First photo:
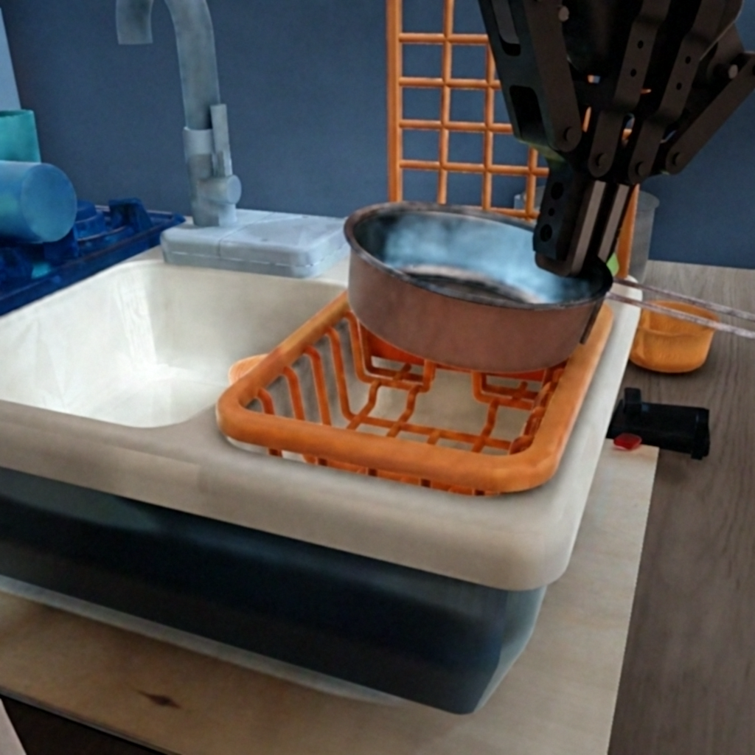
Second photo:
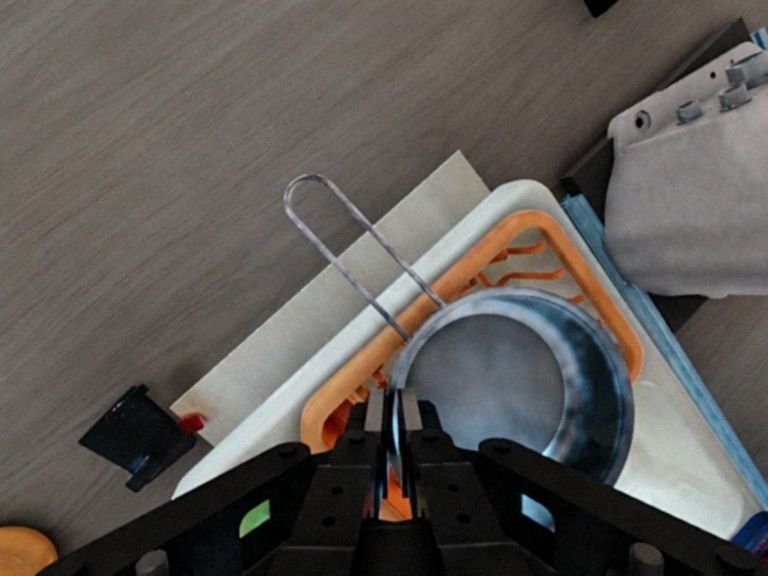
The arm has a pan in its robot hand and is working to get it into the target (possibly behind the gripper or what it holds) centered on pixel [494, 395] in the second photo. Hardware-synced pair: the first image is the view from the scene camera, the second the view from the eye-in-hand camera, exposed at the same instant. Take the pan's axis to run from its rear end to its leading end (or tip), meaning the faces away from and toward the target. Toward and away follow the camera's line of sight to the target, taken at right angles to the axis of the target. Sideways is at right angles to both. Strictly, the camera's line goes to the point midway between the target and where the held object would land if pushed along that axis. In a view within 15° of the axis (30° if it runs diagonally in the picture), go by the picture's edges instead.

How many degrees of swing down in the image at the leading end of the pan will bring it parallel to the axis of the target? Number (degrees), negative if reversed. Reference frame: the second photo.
-1
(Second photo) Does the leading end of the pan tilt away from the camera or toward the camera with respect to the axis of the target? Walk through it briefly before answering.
Leading end at x=485, y=396
20 mm back along its center line: x=503, y=409
If it were straight, that would be at x=509, y=415
The difference has a component of 7.9 px toward the camera
At about 2.13 px/mm, that's 7.9 / 2.13 = 3.7 mm
Its rear end leans asin(3.7 / 20) = 11° that way, so its leading end points away from the camera
Final answer: away
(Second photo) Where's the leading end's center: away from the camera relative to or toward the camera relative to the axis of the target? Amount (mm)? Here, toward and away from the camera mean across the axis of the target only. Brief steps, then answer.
The second photo: leading end at x=485, y=396, target at x=494, y=395
The first photo: leading end at x=460, y=319, target at x=432, y=344
Let g be the gap along the axis, d the offset away from the second photo's camera, and s the offset downward in the second photo
s ≈ 2.6 mm
In the second photo it looks -2.8 mm out along the axis: 0.59 g + 0.81 d - 0.01 s = -2.8
In the first photo it looks 9.4 mm out along the axis: 0.92 g + 0.05 d + 0.39 s = 9.4
Solving: g = 9.7 mm, d = -10.5 mm
Final answer: toward, 10.5 mm
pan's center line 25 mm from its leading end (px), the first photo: x=475, y=258
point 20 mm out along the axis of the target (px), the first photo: x=433, y=295
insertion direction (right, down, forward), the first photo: [0.02, 0.90, 0.44]
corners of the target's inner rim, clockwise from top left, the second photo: x=308, y=433, x=537, y=214, x=644, y=364, x=452, y=567
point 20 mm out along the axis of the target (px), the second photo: x=517, y=412
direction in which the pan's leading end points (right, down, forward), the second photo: [-0.11, 0.02, 0.99]
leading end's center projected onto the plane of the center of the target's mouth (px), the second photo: x=475, y=388
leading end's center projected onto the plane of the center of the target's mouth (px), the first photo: x=460, y=343
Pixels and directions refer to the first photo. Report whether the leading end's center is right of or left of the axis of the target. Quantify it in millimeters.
right, 10.6 mm
